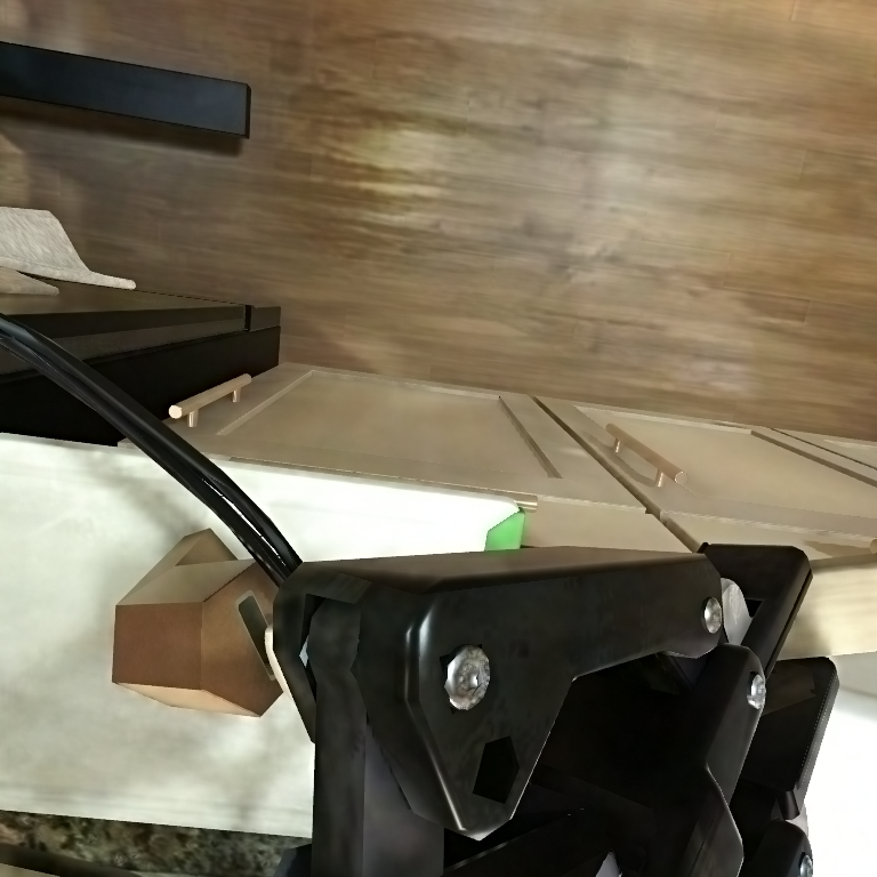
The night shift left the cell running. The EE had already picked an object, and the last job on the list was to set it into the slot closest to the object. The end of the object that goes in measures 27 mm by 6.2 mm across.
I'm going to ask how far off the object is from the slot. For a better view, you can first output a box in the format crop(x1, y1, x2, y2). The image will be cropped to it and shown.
crop(120, 540, 380, 800)
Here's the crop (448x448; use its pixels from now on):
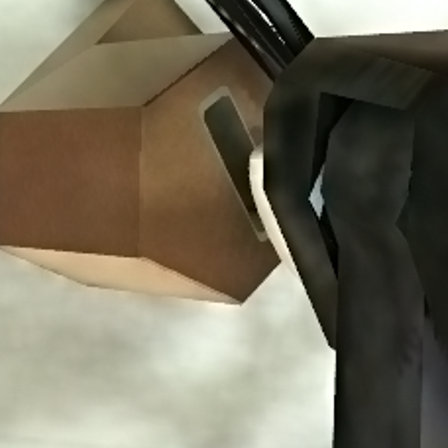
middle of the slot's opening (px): [243, 164]
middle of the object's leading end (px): [268, 212]
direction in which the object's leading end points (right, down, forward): [-0.90, 0.23, 0.38]
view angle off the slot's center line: 40°
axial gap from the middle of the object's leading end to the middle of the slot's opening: 12 mm
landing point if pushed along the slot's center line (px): [225, 210]
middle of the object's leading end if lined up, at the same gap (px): [286, 164]
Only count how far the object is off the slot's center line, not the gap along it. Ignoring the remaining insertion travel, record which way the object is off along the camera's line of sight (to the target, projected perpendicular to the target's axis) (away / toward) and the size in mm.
Toward, 3 mm
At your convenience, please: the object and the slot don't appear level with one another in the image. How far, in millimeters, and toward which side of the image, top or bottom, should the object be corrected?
Toward the top, 8 mm
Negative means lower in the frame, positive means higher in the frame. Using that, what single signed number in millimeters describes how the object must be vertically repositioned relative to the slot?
+8 mm
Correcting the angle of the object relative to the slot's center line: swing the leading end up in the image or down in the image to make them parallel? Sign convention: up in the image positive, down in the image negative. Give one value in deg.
+6
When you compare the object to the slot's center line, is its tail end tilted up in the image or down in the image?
up
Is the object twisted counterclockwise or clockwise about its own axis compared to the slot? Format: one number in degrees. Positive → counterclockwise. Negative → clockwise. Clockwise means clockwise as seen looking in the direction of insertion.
-4
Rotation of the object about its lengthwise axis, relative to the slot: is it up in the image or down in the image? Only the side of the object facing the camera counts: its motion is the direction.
up
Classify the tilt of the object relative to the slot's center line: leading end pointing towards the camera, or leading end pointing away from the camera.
towards
